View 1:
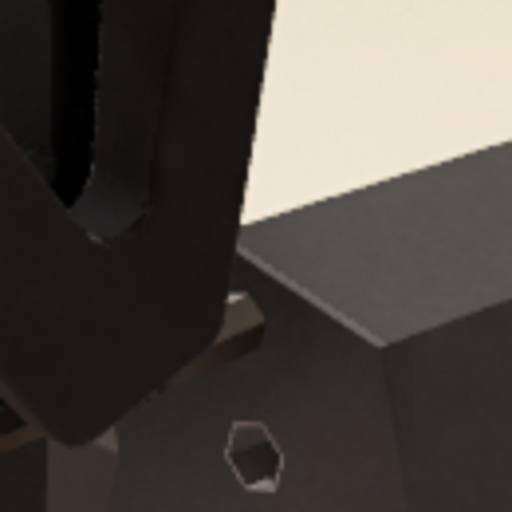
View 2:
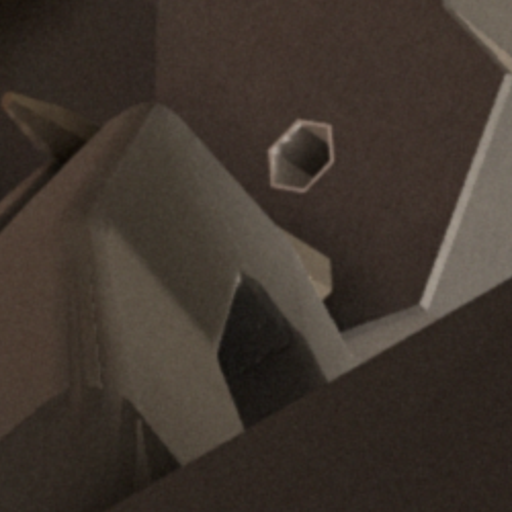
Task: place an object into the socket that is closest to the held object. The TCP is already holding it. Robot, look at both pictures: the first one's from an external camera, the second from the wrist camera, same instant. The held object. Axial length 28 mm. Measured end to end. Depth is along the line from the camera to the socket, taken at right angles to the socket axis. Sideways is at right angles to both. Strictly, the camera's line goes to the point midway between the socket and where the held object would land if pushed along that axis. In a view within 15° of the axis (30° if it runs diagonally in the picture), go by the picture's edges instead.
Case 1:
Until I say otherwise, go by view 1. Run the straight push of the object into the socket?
Not yet. Swing the object's tail end 3.7° toward the top of the picture, pivoting on its leading end. Shift the object 0.0093 m toward the bottom of the picture and 0.0070 m to the far side. Then push it straight in.
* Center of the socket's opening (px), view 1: [254, 456]
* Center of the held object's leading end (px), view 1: [242, 320]
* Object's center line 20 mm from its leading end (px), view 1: [39, 412]
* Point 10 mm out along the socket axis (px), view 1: [155, 495]
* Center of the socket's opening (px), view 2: [300, 155]
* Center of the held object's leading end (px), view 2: [306, 284]
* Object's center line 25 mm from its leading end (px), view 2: [42, 121]
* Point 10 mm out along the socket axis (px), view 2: [213, 96]
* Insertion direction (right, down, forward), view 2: [0.56, 0.39, 0.73]
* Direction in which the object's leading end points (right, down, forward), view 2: [0.60, 0.42, 0.68]
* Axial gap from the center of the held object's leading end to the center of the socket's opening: 0.0030 m
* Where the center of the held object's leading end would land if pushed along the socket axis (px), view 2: [332, 300]
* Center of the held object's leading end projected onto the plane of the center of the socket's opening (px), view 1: [272, 310]
